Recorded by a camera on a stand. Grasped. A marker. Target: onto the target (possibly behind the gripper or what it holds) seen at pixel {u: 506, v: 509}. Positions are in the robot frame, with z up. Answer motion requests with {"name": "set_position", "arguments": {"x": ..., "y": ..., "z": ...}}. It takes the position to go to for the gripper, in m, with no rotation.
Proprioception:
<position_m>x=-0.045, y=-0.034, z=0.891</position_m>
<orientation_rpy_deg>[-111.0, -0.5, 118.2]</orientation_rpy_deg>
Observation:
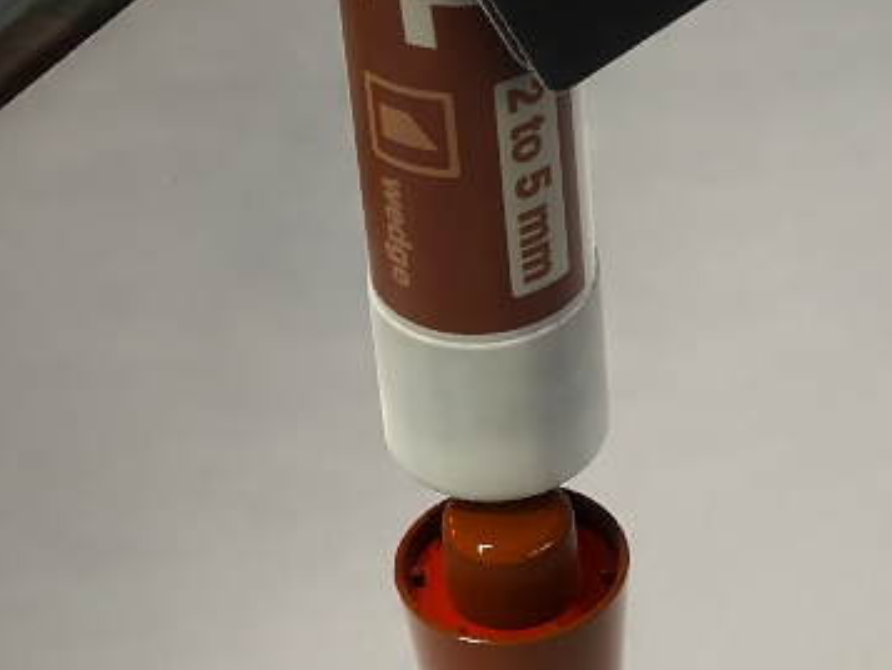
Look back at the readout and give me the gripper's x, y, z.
x=-0.045, y=-0.034, z=0.891

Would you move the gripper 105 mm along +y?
{"name": "set_position", "arguments": {"x": -0.045, "y": 0.071, "z": 0.891}}

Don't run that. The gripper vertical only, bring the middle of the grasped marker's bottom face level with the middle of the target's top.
{"name": "set_position", "arguments": {"x": -0.045, "y": -0.034, "z": 0.890}}
